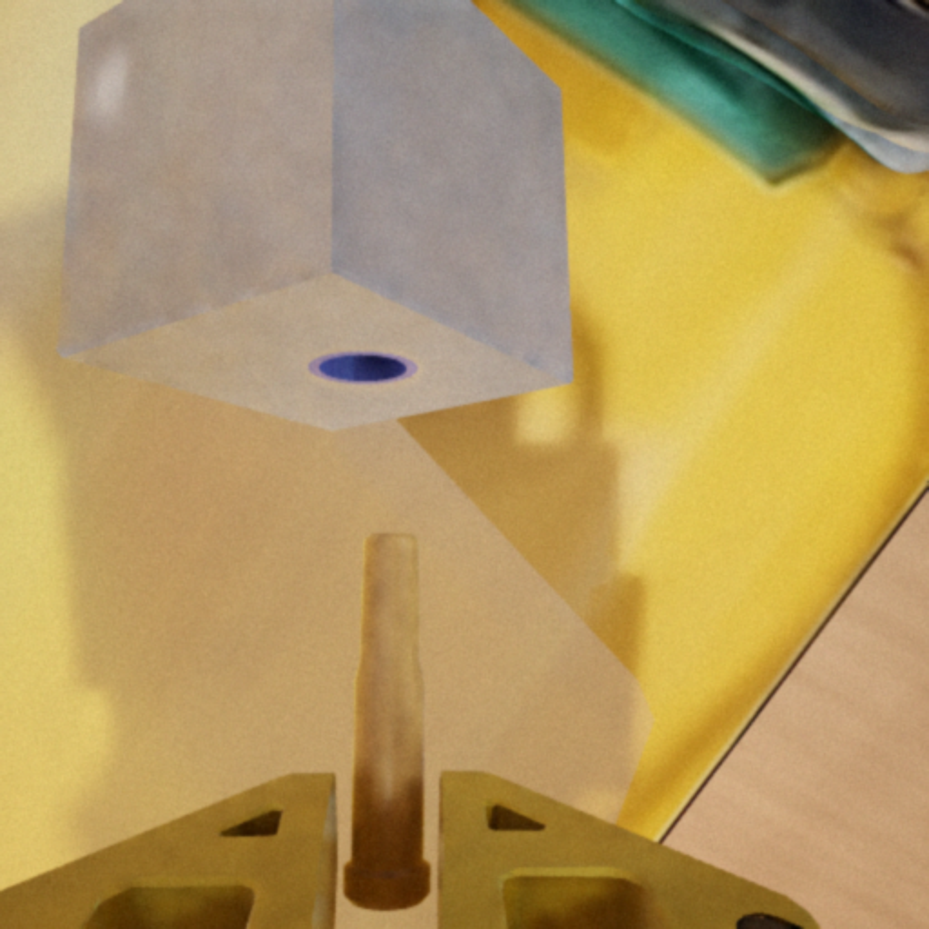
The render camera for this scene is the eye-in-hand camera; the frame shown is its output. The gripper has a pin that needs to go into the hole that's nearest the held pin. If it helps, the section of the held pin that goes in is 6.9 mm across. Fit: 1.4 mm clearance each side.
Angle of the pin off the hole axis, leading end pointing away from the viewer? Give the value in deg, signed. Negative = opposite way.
-5
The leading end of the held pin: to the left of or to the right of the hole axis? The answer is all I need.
Right
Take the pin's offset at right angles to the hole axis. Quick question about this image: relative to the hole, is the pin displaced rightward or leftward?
It's displaced rightward.
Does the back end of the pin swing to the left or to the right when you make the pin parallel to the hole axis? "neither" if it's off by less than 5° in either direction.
neither
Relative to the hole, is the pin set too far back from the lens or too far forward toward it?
Too far forward toward the lens, 6.5 mm.
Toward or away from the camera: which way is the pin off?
Toward the camera
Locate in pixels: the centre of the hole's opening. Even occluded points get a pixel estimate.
[363, 368]
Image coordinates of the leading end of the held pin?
[391, 534]
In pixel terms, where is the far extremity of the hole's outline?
[363, 381]
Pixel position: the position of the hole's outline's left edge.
[318, 368]
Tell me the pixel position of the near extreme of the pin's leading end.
[391, 532]
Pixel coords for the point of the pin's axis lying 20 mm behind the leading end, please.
[388, 738]
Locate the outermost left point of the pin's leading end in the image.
[363, 533]
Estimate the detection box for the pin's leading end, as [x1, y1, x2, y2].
[363, 532, 419, 535]
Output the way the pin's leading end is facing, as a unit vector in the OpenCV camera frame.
[0.00, -0.99, 0.12]
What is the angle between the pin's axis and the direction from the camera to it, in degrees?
87°
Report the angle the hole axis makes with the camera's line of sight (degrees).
73°
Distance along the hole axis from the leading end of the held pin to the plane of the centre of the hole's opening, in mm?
19.3 mm
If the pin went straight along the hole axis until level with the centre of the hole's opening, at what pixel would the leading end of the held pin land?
[391, 350]
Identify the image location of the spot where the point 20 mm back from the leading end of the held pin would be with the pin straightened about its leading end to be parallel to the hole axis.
[392, 740]
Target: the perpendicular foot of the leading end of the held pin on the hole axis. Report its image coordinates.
[362, 542]
